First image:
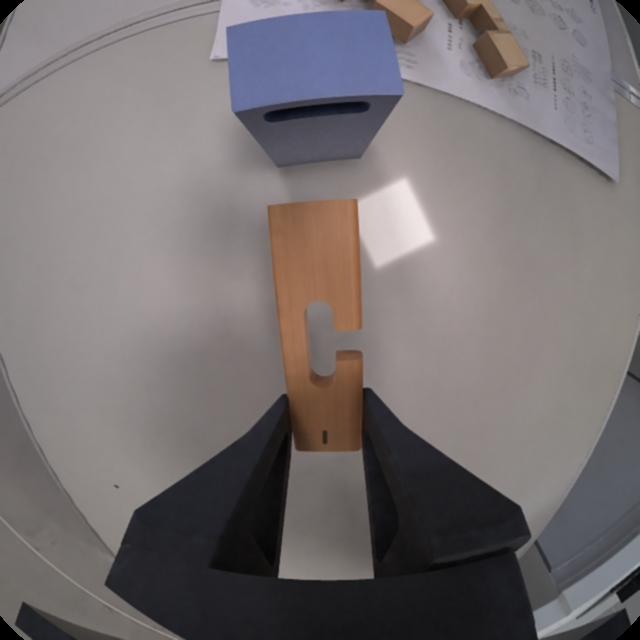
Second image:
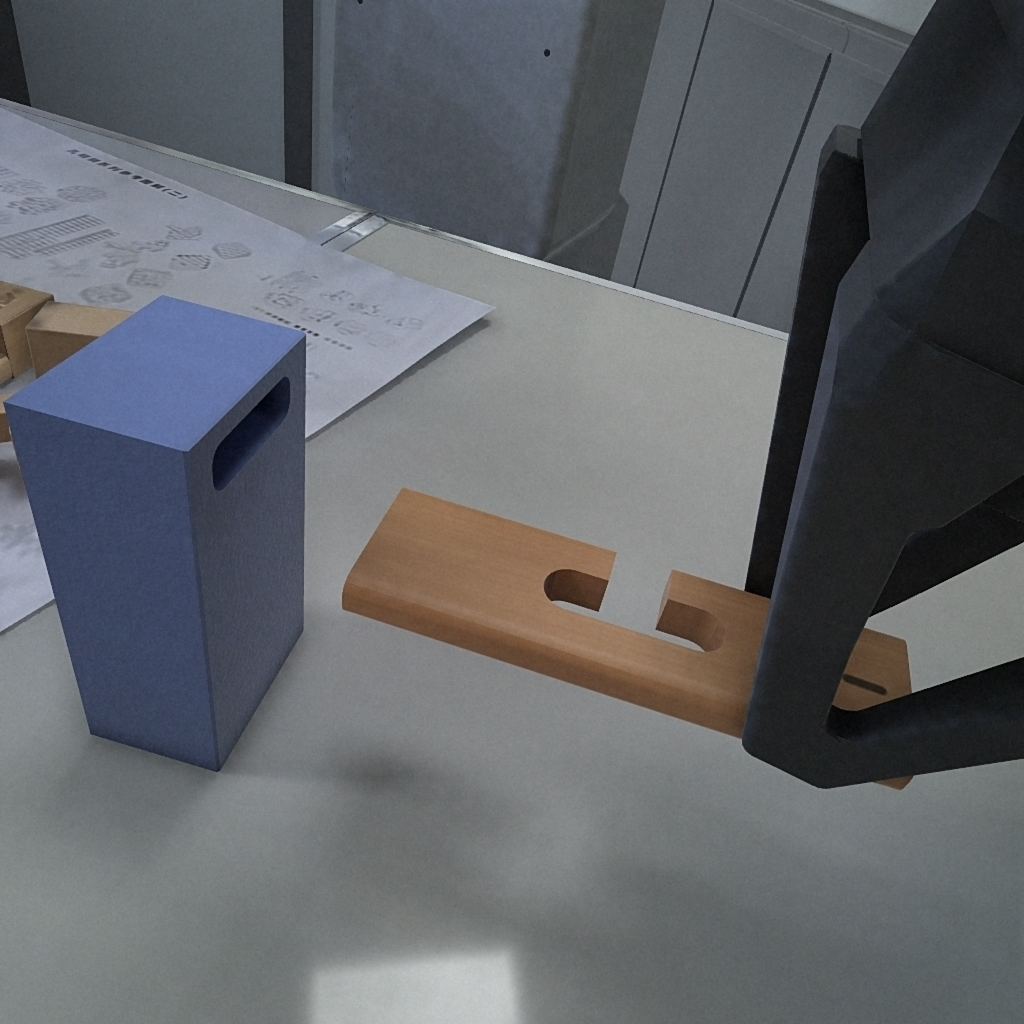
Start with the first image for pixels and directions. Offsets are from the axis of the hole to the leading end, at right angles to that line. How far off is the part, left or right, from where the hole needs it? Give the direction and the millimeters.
4.7 mm left
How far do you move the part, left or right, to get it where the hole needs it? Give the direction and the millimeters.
4.7 mm right
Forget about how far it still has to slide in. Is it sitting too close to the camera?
No
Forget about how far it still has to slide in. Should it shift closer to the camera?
Yes
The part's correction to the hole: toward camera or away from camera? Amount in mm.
Toward camera, 14.1 mm.
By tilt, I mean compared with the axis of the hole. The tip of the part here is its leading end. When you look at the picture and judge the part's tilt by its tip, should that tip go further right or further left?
The tip should go further left.
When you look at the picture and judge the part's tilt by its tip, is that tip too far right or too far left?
The tip is too far right.
